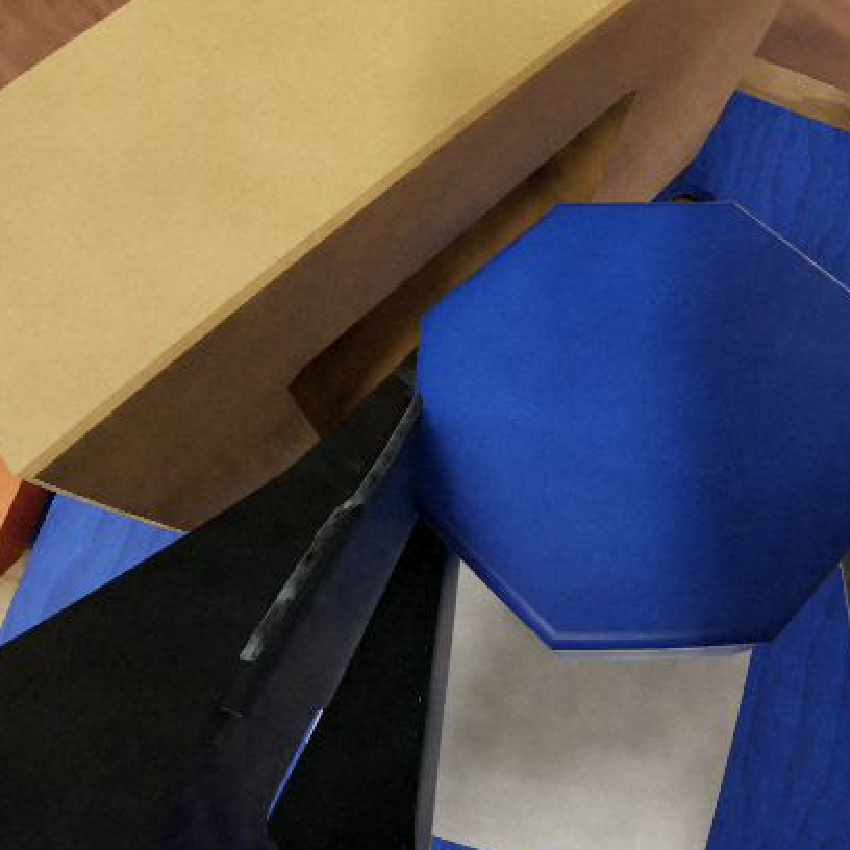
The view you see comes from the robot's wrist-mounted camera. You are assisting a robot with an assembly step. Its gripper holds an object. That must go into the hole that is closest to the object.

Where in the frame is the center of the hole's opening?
[470, 275]
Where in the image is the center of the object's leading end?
[502, 307]
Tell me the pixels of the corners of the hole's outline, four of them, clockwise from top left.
[283, 383], [640, 81], [591, 203], [322, 442]
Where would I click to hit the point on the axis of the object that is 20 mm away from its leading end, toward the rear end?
[634, 429]
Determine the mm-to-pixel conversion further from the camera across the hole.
2.0
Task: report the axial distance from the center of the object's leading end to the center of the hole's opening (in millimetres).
5 mm
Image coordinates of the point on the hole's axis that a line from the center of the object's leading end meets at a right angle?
[502, 307]
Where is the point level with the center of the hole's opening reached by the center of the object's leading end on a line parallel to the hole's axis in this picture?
[470, 276]
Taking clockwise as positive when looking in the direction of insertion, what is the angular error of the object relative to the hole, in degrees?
-3°
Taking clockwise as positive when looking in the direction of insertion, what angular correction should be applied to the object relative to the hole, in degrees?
3°
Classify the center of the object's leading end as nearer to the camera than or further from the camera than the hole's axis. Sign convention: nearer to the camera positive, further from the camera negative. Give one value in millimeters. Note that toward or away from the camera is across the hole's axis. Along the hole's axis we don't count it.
0
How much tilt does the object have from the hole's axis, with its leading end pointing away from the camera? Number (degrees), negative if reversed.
12
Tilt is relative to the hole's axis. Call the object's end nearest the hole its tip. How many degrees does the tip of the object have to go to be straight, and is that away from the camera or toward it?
12°, toward the camera
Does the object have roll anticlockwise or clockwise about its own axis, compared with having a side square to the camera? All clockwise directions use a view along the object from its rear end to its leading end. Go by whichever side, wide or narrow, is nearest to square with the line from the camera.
Clockwise
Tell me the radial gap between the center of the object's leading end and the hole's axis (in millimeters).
0 mm
